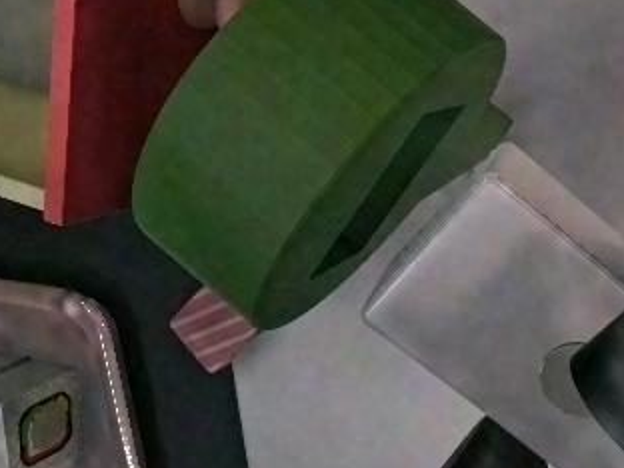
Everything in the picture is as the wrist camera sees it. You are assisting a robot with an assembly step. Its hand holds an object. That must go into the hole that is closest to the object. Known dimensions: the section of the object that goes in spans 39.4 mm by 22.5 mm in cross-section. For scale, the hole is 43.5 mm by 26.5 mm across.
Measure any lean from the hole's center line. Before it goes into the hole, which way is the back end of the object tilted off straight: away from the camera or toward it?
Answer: The back end is tilted 13° away from the camera.

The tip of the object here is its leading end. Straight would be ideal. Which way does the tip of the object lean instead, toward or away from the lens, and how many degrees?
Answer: Toward the lens, 13°

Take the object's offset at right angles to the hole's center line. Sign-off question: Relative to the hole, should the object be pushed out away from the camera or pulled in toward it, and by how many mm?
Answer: Out away from the camera, 16.3 mm
